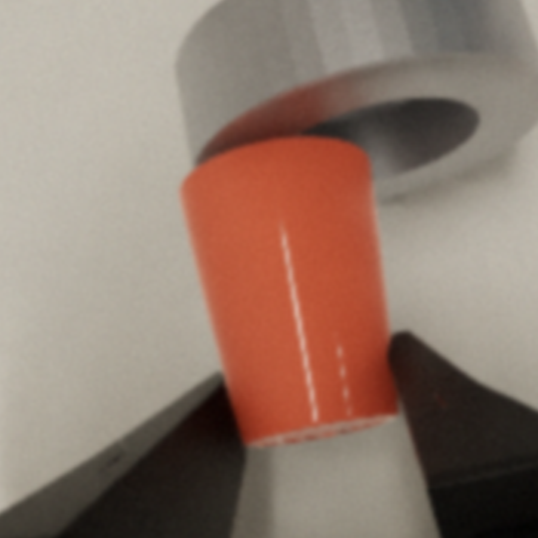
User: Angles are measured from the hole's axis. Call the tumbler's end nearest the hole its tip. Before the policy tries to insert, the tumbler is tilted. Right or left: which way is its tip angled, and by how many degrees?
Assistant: Right, 2 degrees
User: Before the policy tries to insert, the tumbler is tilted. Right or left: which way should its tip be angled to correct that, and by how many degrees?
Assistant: Left, 2 degrees
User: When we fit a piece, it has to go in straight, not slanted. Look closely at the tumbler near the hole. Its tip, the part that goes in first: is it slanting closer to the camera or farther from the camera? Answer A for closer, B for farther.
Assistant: B
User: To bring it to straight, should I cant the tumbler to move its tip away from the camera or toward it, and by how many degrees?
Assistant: Tip toward the camera, 3°
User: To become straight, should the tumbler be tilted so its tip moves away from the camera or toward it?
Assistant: It should be tilted so its tip moves toward the camera.
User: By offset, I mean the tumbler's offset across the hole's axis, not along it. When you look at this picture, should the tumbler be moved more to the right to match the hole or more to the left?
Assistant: right
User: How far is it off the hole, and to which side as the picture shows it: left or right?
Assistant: 22.7 mm to the left
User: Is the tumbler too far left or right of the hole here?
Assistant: left
